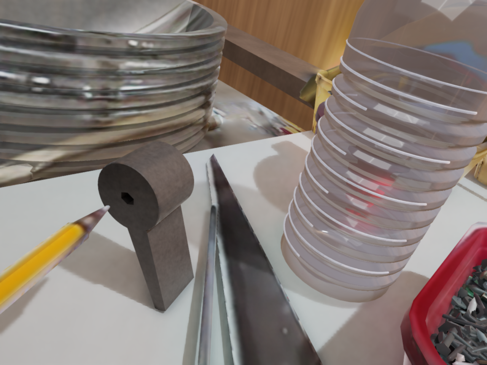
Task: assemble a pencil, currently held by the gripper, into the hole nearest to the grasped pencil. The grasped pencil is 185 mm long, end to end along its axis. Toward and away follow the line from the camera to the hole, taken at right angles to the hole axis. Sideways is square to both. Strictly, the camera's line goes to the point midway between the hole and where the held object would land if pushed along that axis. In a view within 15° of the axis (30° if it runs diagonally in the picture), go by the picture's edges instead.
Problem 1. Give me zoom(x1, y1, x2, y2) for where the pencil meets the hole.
zoom(30, 150, 150, 270)
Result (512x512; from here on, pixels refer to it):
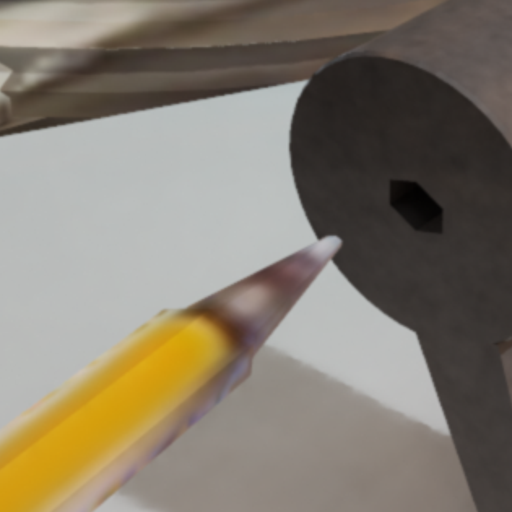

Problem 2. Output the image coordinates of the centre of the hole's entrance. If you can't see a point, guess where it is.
x=416, y=206

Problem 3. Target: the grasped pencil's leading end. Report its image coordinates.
x=334, y=240

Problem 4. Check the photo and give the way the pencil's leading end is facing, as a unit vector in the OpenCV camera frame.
[0.20, -0.37, 0.91]

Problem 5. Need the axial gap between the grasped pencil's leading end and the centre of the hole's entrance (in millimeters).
10.7

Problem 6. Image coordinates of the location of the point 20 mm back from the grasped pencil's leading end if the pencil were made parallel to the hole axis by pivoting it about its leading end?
x=197, y=330

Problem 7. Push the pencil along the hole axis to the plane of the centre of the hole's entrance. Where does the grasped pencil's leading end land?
x=398, y=199

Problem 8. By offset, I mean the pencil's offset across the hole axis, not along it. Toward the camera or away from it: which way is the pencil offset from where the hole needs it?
Away

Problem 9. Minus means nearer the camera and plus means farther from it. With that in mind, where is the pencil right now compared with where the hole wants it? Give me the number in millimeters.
+1.9 mm

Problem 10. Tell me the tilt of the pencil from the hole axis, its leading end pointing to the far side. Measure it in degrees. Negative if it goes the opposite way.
13

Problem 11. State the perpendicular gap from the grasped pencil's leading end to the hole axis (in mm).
2.6
